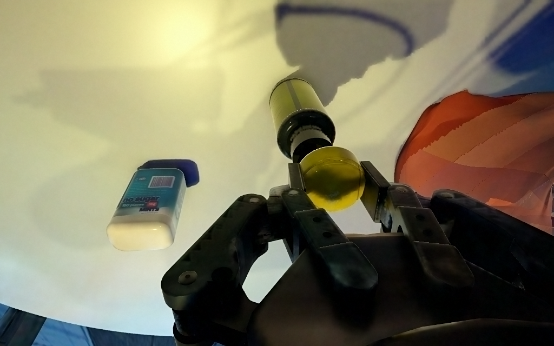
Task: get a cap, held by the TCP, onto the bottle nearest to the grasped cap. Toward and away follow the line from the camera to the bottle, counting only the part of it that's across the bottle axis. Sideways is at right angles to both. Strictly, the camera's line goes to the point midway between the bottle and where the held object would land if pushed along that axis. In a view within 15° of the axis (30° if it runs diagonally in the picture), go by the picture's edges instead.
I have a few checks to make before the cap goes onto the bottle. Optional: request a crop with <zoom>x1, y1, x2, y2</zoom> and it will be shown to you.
<zoom>250, 50, 410, 210</zoom>
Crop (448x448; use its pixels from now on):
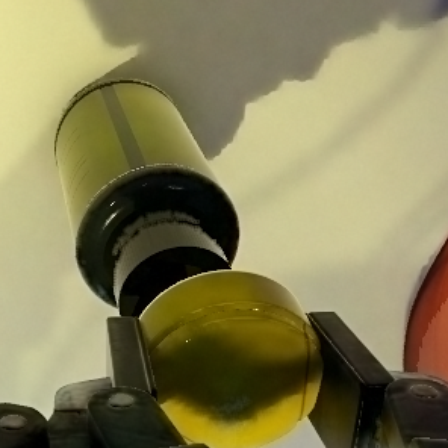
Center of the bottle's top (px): x=177, y=298
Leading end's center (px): x=217, y=342
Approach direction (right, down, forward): [-0.11, -0.61, 0.78]
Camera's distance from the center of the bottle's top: 20.3 cm
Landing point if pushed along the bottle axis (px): x=185, y=265
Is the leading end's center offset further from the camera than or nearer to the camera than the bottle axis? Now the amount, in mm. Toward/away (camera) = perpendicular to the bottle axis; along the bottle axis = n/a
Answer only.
Nearer, 9.0 mm
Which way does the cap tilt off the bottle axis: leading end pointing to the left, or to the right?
Right
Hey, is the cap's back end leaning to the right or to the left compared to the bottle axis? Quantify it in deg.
Left, 4°
